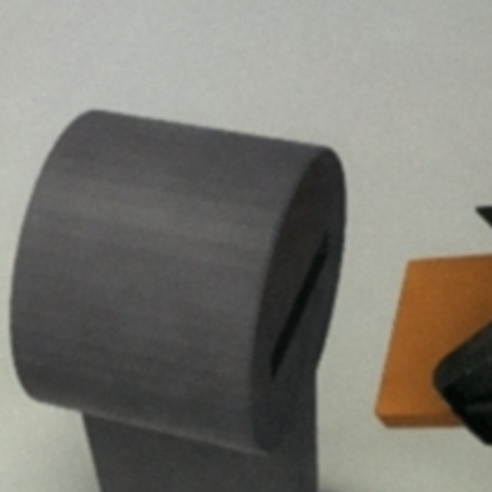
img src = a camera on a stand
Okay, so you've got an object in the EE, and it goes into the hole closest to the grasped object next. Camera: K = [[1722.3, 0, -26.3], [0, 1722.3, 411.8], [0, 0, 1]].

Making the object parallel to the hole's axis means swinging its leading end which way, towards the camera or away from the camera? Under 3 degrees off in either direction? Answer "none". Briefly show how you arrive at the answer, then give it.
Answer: If it were straight, the object would be seen about 80° from end-on
It's seen about 65° from end-on
Its tail end leans 80 - 65 = 15° towards the camera, so its leading end points away from the camera
So: Towards
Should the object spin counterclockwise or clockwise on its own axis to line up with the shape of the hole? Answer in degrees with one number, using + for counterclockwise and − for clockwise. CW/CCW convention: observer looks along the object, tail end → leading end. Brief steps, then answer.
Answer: Across its leading end, its midline runs from (378, 422) to (412, 266)
Matched to the hole, that would run from (369, 409) to (420, 280)
So it's rolled about 14° counterclockwise
So: -14
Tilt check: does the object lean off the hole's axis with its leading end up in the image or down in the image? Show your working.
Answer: Leading end at (395, 343)
10 mm back along its center line: (462, 340)
If it were straight, that would be at (466, 357)
The difference has a component of 16.2 px up in the image
At about 7.16 px/mm, that's 16.2 / 7.16 = 2.3 mm
Its tail end leans asin(2.3 / 10) = 13° that way, so its leading end points down in the image
So: Down
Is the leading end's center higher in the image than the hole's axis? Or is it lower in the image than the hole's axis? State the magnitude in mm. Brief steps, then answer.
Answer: Leading end at (395, 343), hole at (300, 303)
Gap along the axis ≈ 15.3 mm
Pushed straight in, it lands at (292, 322)
Its miss has a component of 20.0 px down in the image
Scale that way ≈ 6.82 px/mm
Offset = 20.0 / 6.82 = 2.9 mm
So: 2.9 mm lower
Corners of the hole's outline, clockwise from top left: (328, 226), (329, 253), (272, 383), (270, 357)
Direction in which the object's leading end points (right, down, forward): [-0.78, 0.02, 0.63]
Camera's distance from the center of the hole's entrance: 26.0 cm
